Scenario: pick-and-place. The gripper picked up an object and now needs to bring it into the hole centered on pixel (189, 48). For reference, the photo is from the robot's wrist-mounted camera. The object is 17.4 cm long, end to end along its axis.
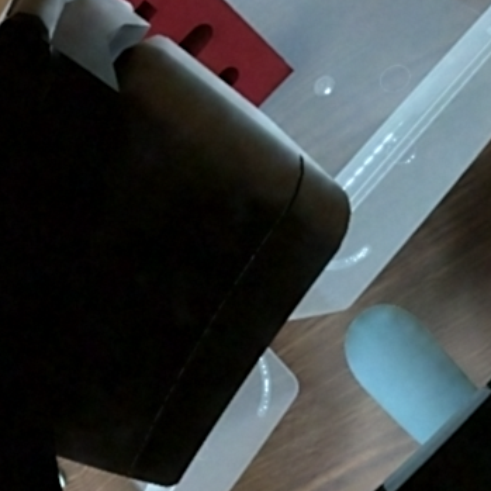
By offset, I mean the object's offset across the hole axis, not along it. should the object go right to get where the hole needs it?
yes
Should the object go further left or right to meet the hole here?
right
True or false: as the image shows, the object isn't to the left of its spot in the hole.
False
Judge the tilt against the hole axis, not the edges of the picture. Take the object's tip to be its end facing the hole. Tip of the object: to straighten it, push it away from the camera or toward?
Toward
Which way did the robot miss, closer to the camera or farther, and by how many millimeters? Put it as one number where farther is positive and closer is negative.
-8 mm
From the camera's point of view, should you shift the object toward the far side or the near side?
The far side
